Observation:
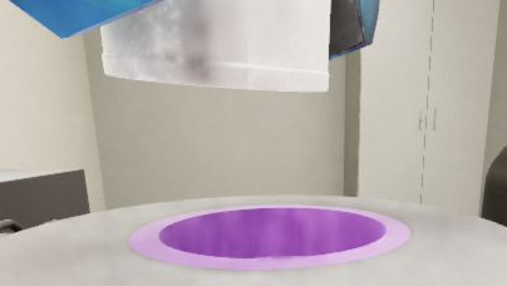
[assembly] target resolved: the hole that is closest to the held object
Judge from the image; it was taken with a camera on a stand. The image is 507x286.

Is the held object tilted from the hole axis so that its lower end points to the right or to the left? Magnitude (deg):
Left, 2 degrees
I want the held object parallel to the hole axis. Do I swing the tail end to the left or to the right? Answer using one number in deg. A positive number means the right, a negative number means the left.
-2
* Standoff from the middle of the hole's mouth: 28.9 mm
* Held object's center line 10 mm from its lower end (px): [223, 25]
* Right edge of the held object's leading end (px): [326, 90]
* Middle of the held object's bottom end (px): [225, 82]
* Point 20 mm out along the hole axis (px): [275, 129]
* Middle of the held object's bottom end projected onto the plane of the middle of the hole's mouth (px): [233, 224]
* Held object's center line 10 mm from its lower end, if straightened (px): [222, 27]
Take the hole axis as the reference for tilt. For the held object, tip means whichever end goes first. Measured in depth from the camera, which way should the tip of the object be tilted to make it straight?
Toward the camera
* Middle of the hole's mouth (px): [277, 225]
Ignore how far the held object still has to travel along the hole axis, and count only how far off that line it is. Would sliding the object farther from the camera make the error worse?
Yes
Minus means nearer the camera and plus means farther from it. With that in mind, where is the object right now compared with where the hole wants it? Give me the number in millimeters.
+3.0 mm
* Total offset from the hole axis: 9.8 mm
